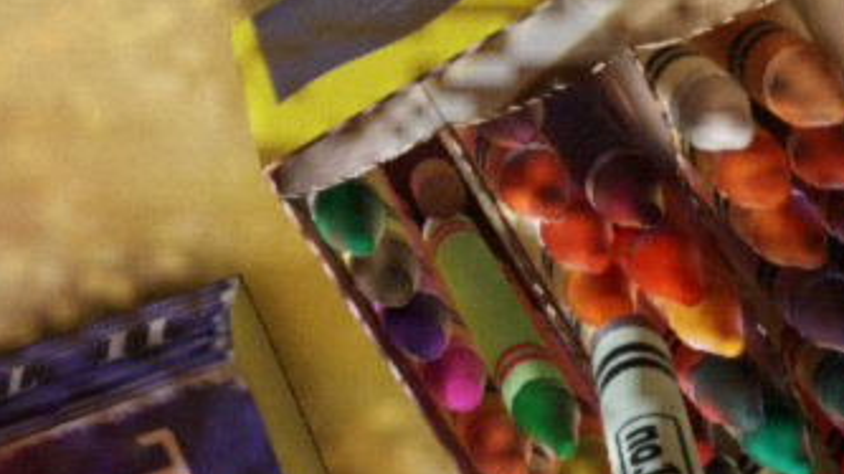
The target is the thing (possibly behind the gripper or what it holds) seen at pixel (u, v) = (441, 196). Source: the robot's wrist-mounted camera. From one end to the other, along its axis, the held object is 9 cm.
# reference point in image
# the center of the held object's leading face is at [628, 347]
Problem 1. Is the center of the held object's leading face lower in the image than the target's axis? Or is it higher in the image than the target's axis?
Higher
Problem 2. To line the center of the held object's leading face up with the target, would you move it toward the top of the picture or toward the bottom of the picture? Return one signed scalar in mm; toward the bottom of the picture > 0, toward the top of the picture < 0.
9.1
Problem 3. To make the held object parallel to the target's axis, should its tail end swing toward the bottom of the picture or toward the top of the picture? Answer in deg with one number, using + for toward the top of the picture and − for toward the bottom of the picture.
3
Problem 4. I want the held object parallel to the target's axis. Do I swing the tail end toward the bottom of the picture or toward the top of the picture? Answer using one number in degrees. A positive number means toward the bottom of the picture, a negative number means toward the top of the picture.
-3
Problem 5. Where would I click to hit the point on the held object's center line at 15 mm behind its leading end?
[642, 408]
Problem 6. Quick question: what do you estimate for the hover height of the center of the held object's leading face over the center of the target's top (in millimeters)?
97.0
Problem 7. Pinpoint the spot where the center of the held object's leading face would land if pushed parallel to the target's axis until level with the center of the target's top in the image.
[476, 131]
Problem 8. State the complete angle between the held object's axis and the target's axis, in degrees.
9
